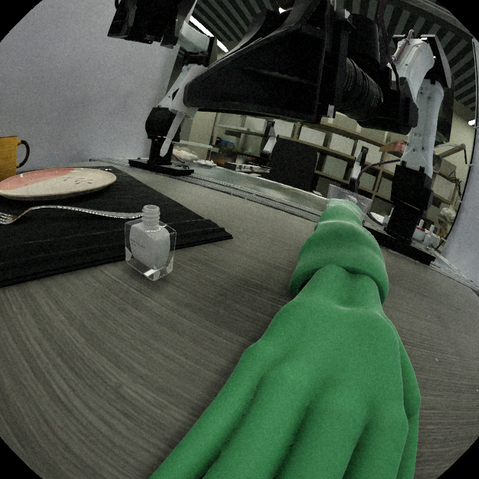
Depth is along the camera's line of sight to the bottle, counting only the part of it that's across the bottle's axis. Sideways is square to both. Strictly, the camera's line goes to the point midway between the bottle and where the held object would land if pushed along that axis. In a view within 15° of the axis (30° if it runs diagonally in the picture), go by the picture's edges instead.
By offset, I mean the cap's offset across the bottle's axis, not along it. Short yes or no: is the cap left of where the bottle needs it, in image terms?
No
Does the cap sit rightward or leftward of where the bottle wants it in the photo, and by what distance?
Rightward, 2 mm
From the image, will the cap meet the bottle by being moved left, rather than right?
Yes
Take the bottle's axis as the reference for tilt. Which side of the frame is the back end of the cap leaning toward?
Right
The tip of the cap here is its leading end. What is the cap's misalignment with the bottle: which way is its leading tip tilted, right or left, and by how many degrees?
Left, 13.6 degrees
